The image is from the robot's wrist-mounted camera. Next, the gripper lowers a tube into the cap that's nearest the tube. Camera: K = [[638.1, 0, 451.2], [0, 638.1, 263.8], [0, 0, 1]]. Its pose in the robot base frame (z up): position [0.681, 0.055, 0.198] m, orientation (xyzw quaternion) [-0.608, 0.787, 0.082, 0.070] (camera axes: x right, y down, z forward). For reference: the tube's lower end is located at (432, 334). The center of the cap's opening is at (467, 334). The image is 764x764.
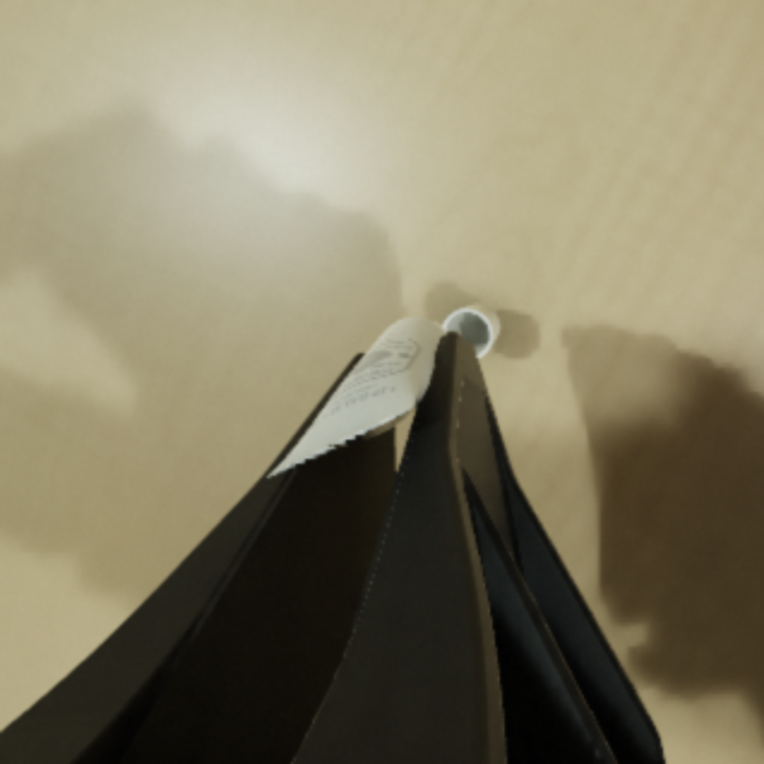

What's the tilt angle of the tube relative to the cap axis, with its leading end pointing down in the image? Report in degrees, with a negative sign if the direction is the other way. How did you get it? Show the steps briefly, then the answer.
Leading end at (432, 334)
50 mm back along its center line: (366, 409)
If it were straight, that would be at (358, 380)
The difference has a component of 29.3 px down in the image
At about 6.09 px/mm, that's 29.3 / 6.09 = 4.8 mm
Its back end leans asin(4.8 / 50) = 6° that way, so its leading end points up in the image
Final answer: -6

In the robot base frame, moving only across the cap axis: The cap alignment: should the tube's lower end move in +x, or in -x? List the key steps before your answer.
Move right ≈ 2.7 mm, along [-0.26, -0.97, 0.00]
Move down in the image ≈ 4.8 mm, along [-0.97, 0.26, 0.00]
x: 2.7 × -0.26 + 4.8 × -0.97 = -5.4 mm
Final answer: -x

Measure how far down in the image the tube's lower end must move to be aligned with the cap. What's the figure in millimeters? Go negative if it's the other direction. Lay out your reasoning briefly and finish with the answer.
Leading end at (432, 334), cap at (467, 334)
Gap along the axis ≈ 31.0 mm
Pushed straight in, it lands at (458, 317)
Its miss has a component of 16.5 px up in the image
Scale that way ≈ 3.47 px/mm
Offset = 16.5 / 3.47 = 4.8 mm
Final answer: 4.8

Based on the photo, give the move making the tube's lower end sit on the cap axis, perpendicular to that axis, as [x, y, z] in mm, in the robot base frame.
[-5.3, -1.4, 0.0]

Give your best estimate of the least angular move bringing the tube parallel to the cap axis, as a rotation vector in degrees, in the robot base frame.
[0, 6, 0]
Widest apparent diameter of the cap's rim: 45 px
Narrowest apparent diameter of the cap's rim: 43 px
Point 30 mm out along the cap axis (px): (444, 353)
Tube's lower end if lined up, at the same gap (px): (443, 354)
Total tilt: 6 degrees
